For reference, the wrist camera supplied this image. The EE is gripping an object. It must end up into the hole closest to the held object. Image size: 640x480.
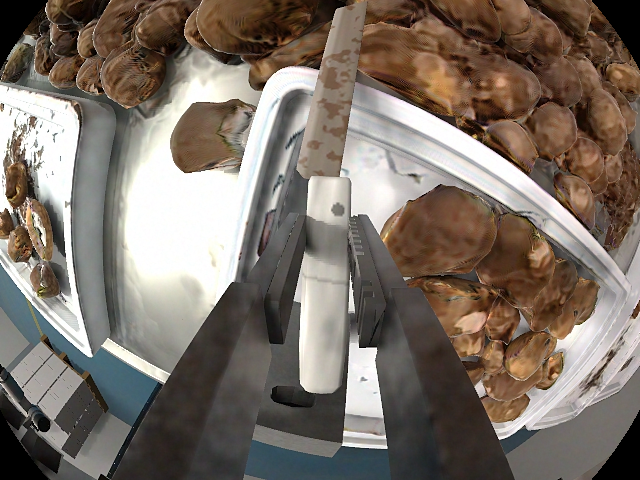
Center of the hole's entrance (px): (293, 396)
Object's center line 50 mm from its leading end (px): (326, 295)
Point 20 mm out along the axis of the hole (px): (299, 374)
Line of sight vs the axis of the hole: 32°
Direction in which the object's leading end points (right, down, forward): [-0.05, 0.99, 0.10]
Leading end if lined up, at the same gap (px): (295, 387)
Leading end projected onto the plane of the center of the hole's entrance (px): (316, 399)
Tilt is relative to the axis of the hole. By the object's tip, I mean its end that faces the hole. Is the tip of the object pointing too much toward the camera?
Yes
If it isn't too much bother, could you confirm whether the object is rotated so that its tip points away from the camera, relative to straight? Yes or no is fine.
No
